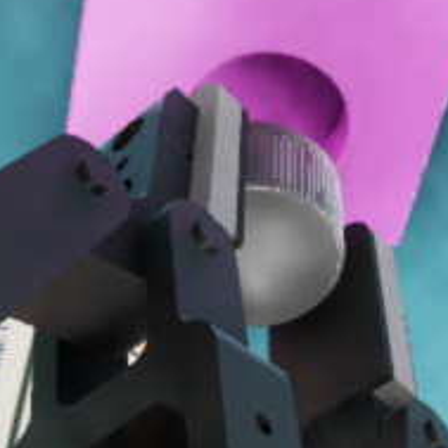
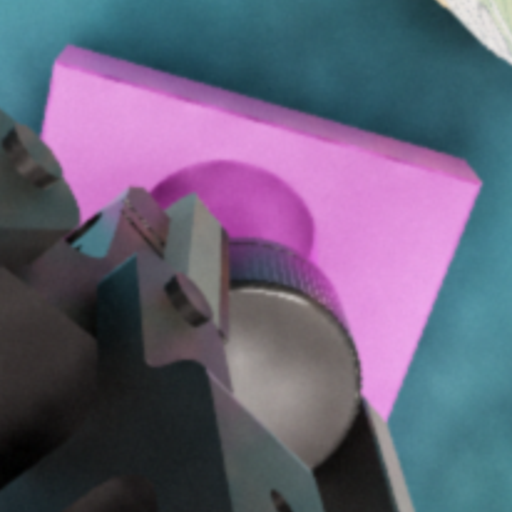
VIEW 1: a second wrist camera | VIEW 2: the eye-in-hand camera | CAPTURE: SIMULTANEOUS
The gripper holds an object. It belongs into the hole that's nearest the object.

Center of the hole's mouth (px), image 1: (265, 126)
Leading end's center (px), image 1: (251, 194)
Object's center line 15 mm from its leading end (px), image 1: (248, 251)
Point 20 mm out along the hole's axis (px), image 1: (267, 185)
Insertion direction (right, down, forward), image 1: [0.01, -0.53, 0.85]
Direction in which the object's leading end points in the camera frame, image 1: [0.03, -0.57, 0.82]
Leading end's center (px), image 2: (241, 338)
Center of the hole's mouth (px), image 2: (223, 254)
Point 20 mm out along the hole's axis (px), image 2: (223, 304)
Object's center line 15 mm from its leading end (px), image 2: (246, 386)
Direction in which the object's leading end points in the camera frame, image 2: [-0.07, -0.45, 0.89]
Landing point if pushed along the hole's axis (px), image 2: (239, 268)
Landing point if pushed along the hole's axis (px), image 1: (251, 115)
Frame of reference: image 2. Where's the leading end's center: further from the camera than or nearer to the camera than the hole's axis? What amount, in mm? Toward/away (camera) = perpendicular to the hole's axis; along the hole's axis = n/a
Further, 2.4 mm
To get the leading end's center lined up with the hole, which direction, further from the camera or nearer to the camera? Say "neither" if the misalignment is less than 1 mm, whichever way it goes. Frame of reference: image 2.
Nearer
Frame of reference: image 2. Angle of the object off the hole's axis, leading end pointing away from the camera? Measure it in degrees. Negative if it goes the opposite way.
2
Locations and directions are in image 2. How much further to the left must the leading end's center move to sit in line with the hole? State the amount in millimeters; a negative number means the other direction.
2.5
